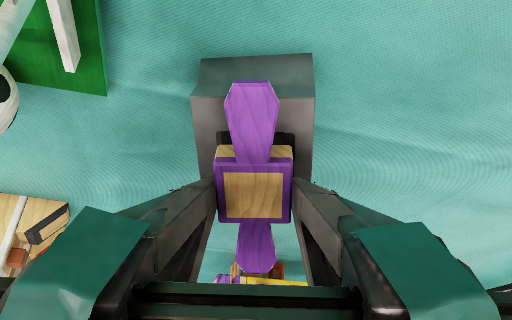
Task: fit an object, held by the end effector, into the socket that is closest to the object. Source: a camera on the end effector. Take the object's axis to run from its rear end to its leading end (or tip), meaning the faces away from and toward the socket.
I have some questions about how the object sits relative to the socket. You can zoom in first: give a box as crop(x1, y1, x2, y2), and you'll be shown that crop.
crop(190, 90, 340, 240)
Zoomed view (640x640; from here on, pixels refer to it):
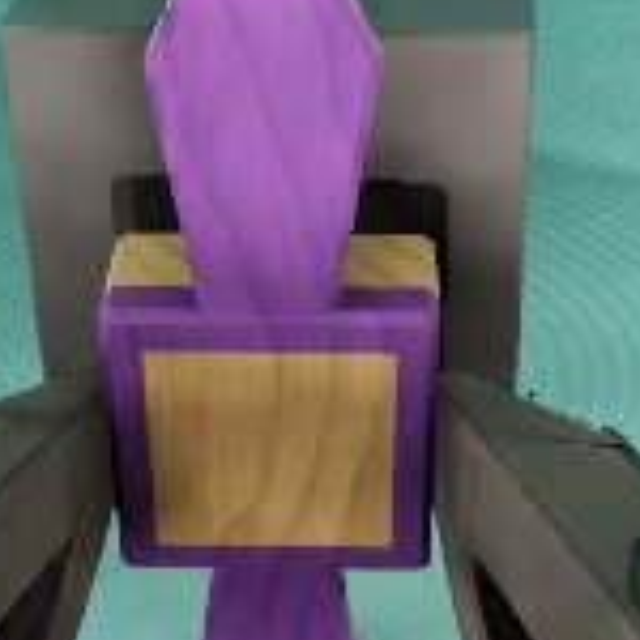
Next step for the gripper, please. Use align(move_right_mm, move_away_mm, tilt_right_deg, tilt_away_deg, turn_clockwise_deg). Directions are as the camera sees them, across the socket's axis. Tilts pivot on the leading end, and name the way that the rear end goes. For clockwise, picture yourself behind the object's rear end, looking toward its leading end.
align(-0.4, 0.0, -5, 0, -1)
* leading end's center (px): (278,359)
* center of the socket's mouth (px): (281,323)
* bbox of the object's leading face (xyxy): [117, 228, 434, 478]
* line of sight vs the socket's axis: 32.8°
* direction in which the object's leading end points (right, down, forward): [0.04, -0.54, 0.84]
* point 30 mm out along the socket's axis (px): (243,495)
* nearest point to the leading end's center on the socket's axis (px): (274,358)
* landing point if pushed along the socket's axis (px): (285,324)
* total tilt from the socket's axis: 4.8°
